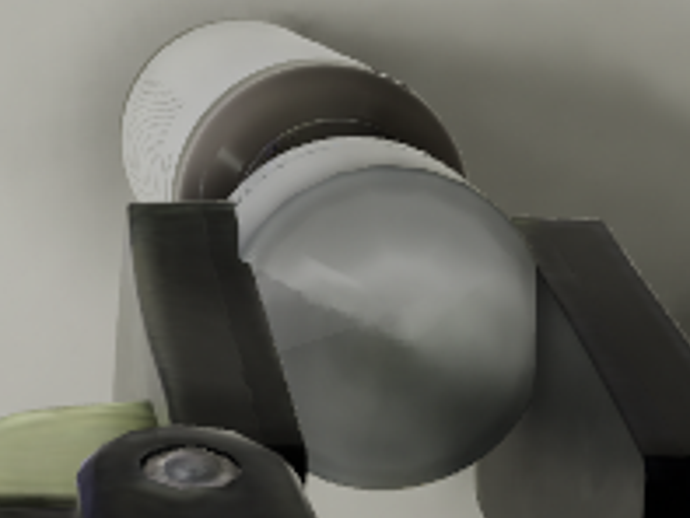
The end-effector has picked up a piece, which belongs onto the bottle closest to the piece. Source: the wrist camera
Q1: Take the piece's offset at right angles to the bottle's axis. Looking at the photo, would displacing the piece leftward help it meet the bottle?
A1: No

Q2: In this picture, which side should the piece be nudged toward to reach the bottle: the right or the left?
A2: It should be nudged toward the right.

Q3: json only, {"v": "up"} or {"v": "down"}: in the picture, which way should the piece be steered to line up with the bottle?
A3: {"v": "up"}

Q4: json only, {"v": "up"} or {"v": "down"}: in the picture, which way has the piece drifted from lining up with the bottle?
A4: {"v": "down"}

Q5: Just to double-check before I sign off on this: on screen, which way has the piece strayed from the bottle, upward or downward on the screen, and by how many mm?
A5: Downward, 1.0 mm
